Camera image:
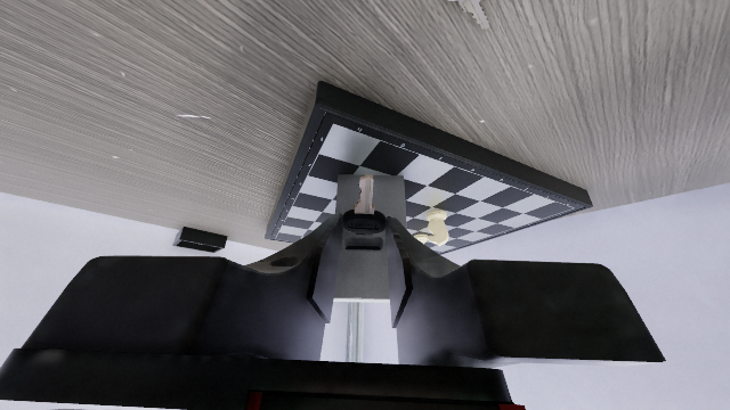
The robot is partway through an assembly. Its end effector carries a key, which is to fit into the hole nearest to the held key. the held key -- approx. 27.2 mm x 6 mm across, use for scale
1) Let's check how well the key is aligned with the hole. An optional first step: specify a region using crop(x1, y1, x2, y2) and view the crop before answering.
crop(320, 150, 440, 270)
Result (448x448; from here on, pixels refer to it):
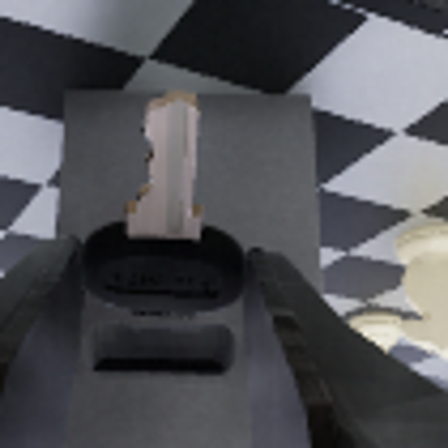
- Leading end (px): (162, 302)
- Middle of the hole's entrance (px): (158, 347)
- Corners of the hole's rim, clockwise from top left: (83, 321), (235, 324), (236, 374), (80, 371)
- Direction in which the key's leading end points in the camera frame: [-0.01, 0.46, 0.89]
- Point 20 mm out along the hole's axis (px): (159, 316)
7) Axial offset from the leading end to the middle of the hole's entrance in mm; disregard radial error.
Hard to tell at this size: roughly 17 to 37 mm. A closer look would settle it.
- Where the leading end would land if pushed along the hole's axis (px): (161, 356)
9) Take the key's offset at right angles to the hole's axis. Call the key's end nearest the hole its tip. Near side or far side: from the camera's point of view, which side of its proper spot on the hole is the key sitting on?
Near side
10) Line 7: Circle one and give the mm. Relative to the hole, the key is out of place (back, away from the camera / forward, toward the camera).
Forward, toward the camera, 1.9 mm
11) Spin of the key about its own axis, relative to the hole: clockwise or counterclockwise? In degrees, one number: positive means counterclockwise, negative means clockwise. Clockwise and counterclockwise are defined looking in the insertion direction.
-2.2
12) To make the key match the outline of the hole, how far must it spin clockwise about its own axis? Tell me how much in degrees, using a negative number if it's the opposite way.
-2.2
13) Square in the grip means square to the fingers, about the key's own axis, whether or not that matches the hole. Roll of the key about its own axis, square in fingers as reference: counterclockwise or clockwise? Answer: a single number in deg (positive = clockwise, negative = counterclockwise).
1.8
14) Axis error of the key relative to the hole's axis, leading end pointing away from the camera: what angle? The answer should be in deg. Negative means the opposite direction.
-1.4
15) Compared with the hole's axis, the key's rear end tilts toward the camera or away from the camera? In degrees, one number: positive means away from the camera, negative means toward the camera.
1.4
